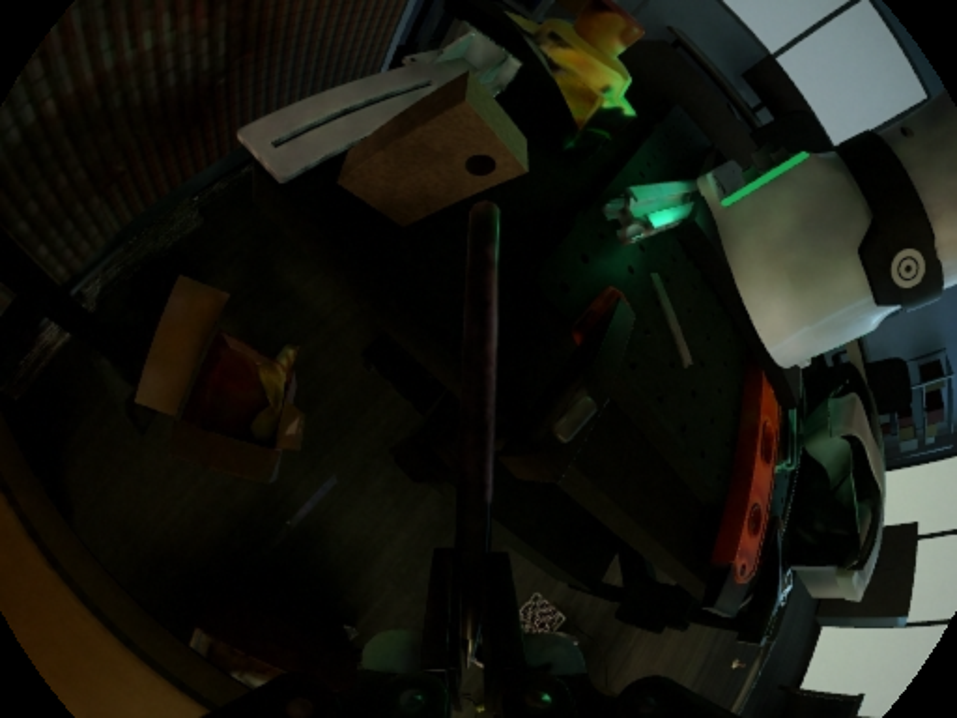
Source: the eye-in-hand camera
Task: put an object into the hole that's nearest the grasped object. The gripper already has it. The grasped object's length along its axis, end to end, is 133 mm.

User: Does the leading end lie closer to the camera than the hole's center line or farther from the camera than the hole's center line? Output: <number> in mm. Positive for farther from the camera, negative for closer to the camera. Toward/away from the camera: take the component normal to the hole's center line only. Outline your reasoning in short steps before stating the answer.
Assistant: Leading end at (485, 207), hole at (480, 165)
Gap along the axis ≈ 22.0 mm
Pushed straight in, it lands at (487, 158)
Its miss has a component of 6.8 px closer to the camera
Scale that way ≈ 2.11 px/mm
Offset = 6.8 / 2.11 = 3.2 mm
Answer: -3.2
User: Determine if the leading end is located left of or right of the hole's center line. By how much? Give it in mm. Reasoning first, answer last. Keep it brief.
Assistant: Leading end at (485, 207), hole at (480, 165)
Gap along the axis ≈ 22.0 mm
Pushed straight in, it lands at (487, 158)
Its miss has a component of 6.7 px right
Scale that way ≈ 2.99 px/mm
Offset = 6.7 / 2.99 = 2.2 mm
Answer: 2.2 mm right
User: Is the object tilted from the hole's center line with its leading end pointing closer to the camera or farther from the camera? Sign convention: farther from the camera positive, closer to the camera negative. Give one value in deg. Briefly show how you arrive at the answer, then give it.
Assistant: If it were straight, the object would be seen about 49° from end-on
It's seen about 55° from end-on
Its back end leans 55 - 49 = 6° farther from the camera, so its leading end points closer to the camera
Answer: -6
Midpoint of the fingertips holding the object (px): (470, 573)
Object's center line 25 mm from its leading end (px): (482, 283)
